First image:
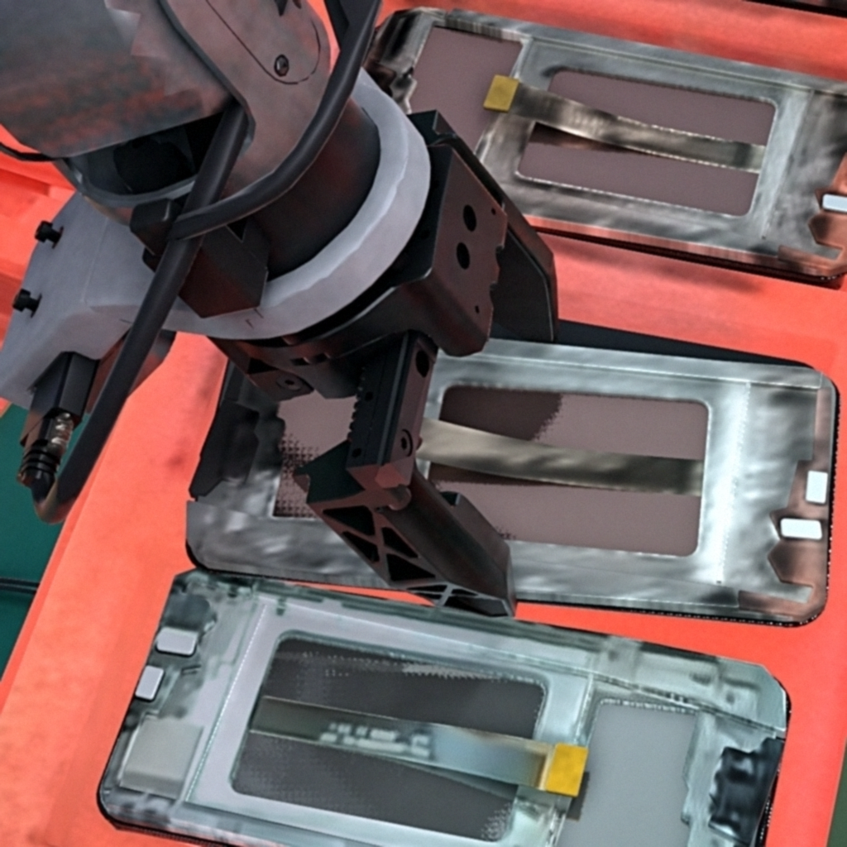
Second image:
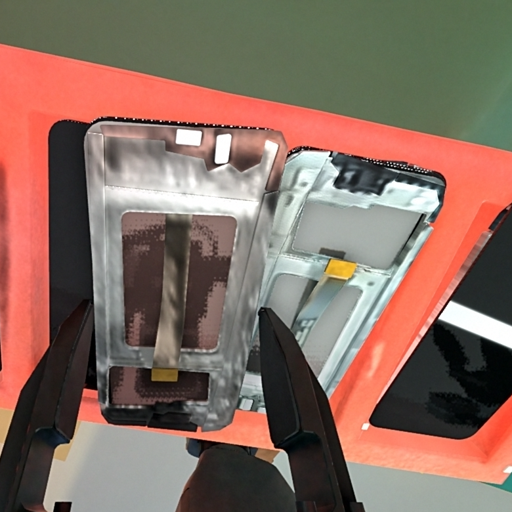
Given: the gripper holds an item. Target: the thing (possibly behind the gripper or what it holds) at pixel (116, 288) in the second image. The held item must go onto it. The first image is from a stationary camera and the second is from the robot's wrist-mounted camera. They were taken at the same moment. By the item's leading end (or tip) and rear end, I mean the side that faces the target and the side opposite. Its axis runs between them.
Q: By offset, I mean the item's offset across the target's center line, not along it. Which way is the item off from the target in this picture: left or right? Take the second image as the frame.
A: right

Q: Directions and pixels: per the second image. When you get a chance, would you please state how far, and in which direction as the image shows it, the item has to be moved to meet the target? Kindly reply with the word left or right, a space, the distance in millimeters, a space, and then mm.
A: left 31.1 mm

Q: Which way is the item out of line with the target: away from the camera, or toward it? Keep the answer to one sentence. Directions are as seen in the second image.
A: It is out of line toward the camera.

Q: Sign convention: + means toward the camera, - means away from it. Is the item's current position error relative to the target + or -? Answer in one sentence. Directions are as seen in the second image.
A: The error is +.

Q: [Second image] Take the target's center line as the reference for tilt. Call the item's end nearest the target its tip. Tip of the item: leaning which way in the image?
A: Left

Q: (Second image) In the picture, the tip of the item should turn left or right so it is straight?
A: right

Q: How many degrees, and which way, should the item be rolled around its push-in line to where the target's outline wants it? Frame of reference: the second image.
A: 6.0° clockwise.

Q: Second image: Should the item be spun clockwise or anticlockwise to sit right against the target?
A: clockwise
